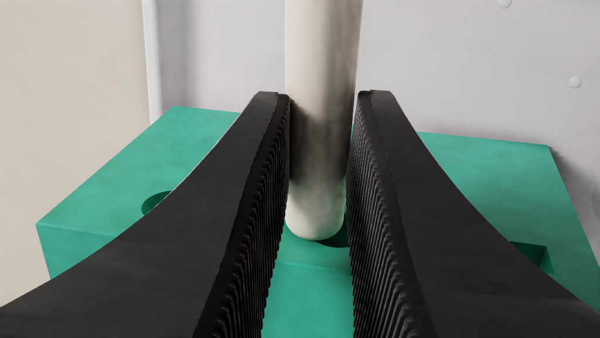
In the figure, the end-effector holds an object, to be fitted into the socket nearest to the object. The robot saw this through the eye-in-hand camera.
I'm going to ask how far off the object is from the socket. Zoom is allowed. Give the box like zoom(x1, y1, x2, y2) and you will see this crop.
zoom(150, 0, 440, 290)
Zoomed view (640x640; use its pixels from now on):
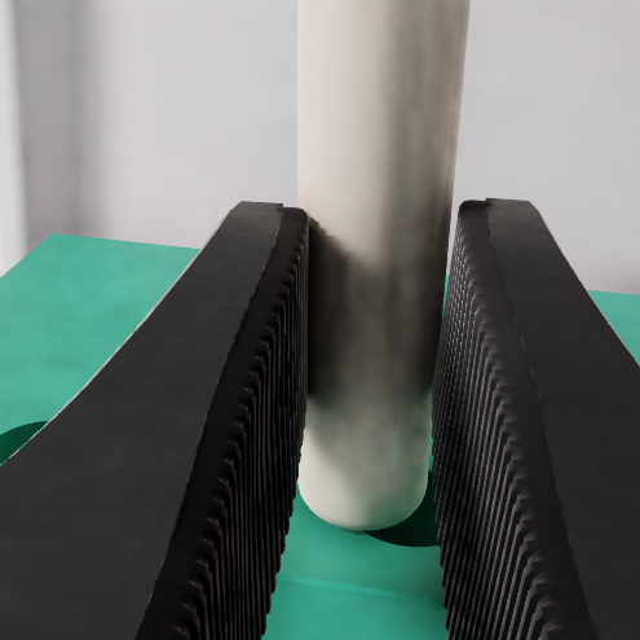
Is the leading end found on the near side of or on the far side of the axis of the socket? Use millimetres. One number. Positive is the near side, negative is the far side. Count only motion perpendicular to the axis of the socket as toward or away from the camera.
-0.3
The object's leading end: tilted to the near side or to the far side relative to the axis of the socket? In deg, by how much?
Far side, 8°
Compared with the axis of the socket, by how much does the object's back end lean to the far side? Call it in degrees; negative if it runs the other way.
-8
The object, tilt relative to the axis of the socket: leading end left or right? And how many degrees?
Left, 1°
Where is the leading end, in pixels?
(361, 496)
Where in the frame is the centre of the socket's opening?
(412, 505)
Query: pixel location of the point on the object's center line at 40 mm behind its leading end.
(375, 178)
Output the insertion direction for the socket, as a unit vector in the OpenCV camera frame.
[-0.02, 0.88, 0.48]
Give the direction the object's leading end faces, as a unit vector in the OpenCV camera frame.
[-0.02, 0.80, 0.60]
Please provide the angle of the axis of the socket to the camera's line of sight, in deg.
55°
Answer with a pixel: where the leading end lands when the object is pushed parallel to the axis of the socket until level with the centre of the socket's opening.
(361, 501)
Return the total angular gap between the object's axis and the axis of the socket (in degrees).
8°
